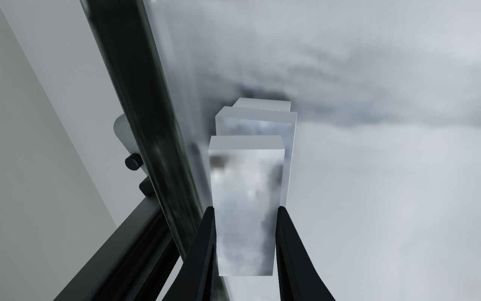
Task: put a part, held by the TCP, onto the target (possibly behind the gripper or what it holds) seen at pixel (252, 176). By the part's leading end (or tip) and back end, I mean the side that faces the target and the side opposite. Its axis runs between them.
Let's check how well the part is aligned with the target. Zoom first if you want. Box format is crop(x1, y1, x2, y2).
crop(110, 21, 390, 301)
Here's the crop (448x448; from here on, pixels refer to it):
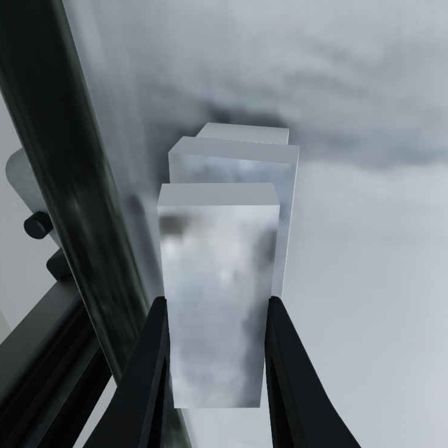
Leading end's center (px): [216, 296]
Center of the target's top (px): [228, 248]
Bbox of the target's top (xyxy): [166, 151, 297, 329]
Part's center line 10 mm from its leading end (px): [217, 320]
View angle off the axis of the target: 38°
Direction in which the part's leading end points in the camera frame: [0.00, -0.51, 0.86]
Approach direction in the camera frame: [0.25, -0.49, 0.83]
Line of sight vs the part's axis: 43°
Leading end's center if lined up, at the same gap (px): [205, 309]
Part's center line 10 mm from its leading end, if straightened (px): [208, 319]
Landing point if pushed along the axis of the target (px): [237, 237]
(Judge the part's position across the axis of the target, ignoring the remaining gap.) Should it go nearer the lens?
No
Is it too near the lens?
Yes
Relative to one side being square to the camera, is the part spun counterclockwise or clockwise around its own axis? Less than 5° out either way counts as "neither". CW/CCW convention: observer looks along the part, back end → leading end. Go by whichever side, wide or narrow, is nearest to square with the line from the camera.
neither
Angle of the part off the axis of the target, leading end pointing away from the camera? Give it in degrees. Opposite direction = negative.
4
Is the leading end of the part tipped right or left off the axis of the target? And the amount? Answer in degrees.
Left, 14°
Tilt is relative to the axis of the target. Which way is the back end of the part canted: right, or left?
It's canted right.
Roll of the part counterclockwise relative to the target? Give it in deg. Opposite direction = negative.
0
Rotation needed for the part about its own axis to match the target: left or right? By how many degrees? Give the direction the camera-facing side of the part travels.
0°
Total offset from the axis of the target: 7.3 mm
